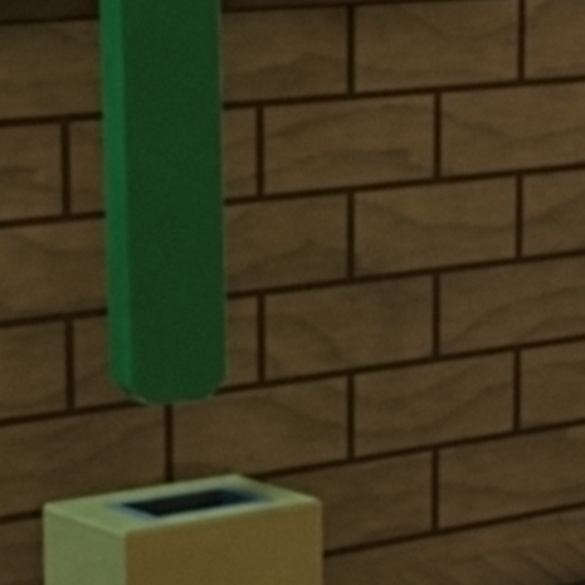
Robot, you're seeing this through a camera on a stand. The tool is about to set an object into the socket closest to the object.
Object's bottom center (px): (169, 399)
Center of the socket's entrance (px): (189, 502)
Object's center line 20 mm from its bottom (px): (165, 222)
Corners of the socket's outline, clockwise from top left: (117, 504), (220, 488), (261, 500), (157, 517)
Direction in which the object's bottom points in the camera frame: [0.03, 0.99, 0.15]
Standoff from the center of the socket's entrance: 11.0 mm
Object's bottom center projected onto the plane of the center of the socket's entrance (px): (170, 495)
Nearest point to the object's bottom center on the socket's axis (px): (188, 406)

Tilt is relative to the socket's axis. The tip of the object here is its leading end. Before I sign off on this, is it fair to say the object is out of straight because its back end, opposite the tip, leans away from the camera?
Yes

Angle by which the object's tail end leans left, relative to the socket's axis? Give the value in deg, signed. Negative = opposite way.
1

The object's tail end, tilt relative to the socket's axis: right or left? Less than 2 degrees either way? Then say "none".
none

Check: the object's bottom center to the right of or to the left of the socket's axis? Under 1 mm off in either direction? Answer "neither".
Left

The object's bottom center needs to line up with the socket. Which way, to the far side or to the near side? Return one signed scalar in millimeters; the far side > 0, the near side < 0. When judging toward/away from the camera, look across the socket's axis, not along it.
-3.9

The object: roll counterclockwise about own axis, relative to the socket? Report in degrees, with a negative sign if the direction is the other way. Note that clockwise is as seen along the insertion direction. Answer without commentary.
-10
